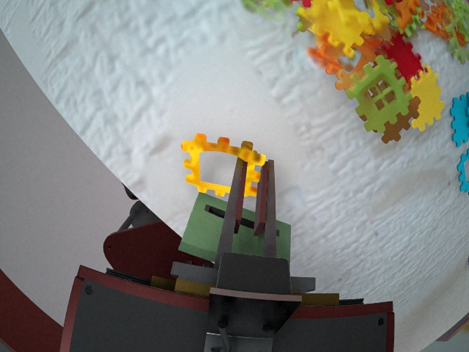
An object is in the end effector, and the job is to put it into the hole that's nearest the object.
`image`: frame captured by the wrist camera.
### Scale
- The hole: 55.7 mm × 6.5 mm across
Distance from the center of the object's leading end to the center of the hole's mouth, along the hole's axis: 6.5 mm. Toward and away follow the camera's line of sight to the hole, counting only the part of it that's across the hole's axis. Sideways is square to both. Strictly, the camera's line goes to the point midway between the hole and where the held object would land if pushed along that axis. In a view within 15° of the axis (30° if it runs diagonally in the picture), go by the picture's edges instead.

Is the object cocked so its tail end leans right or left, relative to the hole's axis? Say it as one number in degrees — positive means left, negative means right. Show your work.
Leading end at (220, 194)
50 mm back along its center line: (222, 143)
If it were straight, that would be at (245, 146)
The difference has a component of 20.2 px left
At about 1.65 px/mm, that's 20.2 / 1.65 = 12.2 mm
Its tail end leans asin(12.2 / 50) = 14° that way, so its leading end points right
=> 14
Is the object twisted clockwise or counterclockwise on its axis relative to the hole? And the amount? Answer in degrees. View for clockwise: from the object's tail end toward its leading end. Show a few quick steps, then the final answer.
Across its leading end, its midline runs from (198, 190) to (242, 199)
Matched to the hole, that would run from (198, 190) to (242, 199)
So it's rolled about 0°
=> 0 degrees
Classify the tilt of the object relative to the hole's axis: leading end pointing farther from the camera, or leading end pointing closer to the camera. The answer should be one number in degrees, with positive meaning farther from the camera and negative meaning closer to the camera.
8
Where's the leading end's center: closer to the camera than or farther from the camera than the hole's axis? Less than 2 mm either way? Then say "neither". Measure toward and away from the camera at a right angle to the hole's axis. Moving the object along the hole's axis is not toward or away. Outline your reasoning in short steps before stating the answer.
Leading end at (220, 194), hole at (243, 221)
Gap along the axis ≈ 6.5 mm
Pushed straight in, it lands at (217, 199)
Its miss has a component of 4.8 px farther from the camera
Scale that way ≈ 1.01 px/mm
Offset = 4.8 / 1.01 = 4.8 mm
=> farther
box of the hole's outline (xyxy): [209, 206, 275, 234]
